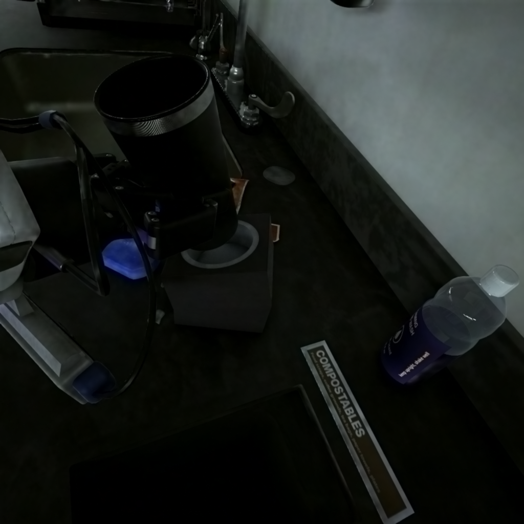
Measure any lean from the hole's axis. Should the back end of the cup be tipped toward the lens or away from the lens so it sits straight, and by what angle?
Away from the lens, 14°

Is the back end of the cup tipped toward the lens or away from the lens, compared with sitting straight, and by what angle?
Toward the lens, 14°

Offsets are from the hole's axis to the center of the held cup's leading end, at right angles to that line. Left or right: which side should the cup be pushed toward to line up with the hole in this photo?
right

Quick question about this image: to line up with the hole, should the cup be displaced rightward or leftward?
It should be displaced rightward.

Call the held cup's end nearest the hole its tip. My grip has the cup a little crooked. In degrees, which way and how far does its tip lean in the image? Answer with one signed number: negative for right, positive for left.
-5°

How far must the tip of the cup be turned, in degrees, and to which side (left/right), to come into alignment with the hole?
5 degrees, left

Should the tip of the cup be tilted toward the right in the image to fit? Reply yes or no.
no

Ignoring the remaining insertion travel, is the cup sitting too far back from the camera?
Yes.

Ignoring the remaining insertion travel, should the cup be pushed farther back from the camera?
No.

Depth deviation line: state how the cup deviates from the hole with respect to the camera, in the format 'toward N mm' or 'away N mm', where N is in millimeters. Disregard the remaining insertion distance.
away 15.7 mm
